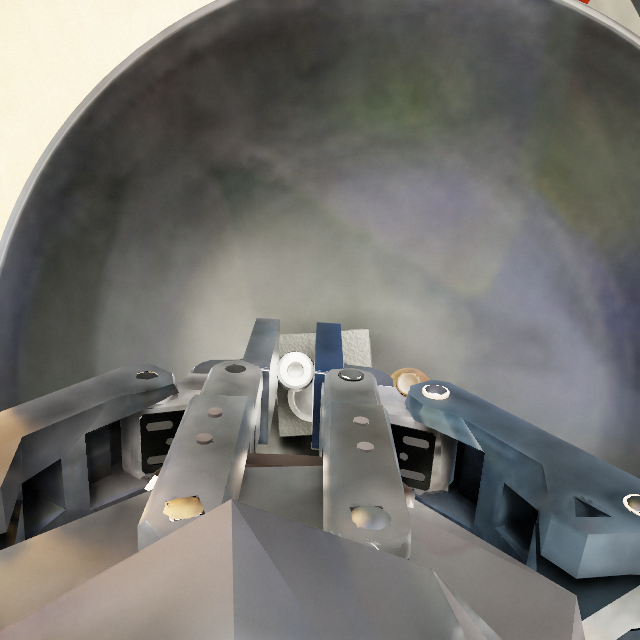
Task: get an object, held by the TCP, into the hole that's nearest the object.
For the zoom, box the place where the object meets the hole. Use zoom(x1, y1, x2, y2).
zoom(210, 320, 350, 460)
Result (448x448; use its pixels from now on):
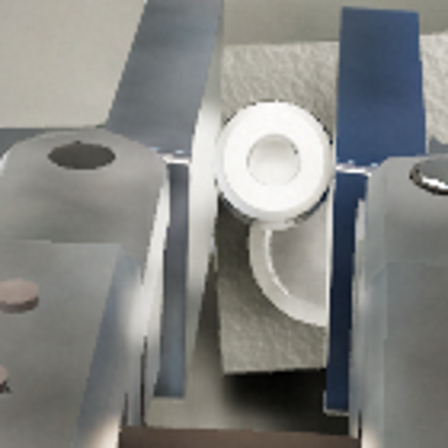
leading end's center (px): (273, 170)
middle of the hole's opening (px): (329, 244)
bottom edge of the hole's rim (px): (328, 310)
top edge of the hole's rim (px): (329, 179)
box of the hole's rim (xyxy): [264, 179, 393, 309]
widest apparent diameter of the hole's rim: 131 px
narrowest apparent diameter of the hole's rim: 128 px

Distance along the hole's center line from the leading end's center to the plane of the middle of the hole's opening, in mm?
Hard to tell when looking along the axis: about 6 to 27 mm. A look from the side would help.
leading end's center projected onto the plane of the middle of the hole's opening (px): (280, 177)

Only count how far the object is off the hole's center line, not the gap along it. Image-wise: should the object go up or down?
Down

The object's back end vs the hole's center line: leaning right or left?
right

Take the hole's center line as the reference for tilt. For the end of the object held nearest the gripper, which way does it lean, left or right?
right

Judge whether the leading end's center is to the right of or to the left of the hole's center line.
left
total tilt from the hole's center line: 4 degrees
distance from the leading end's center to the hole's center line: 8.1 mm
